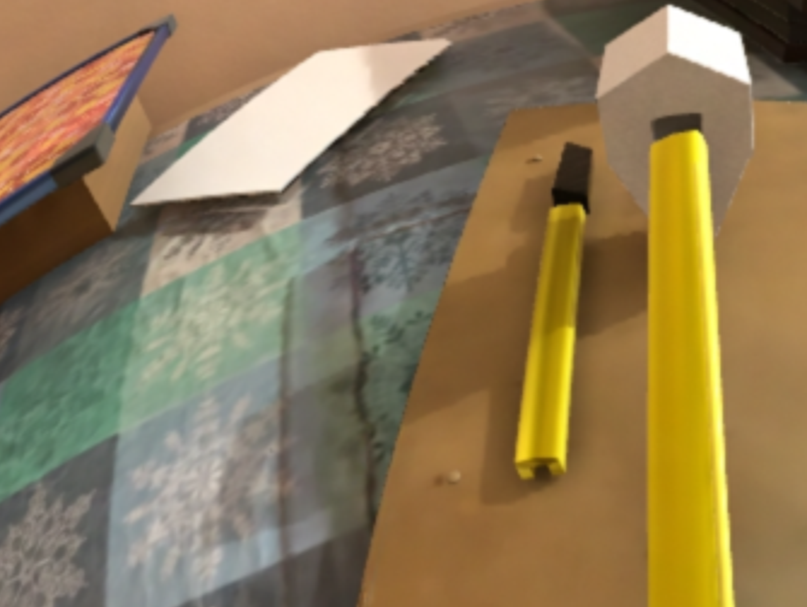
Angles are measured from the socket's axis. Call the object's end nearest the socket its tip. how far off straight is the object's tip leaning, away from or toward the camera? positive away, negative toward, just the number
-9°
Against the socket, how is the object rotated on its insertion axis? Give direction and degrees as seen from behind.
Anticlockwise 17°
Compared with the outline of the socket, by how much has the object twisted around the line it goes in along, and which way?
Anticlockwise, 17°.
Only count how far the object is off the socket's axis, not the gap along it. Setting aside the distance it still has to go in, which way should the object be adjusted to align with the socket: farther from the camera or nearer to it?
Farther
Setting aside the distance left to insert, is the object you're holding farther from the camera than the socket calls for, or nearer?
Nearer
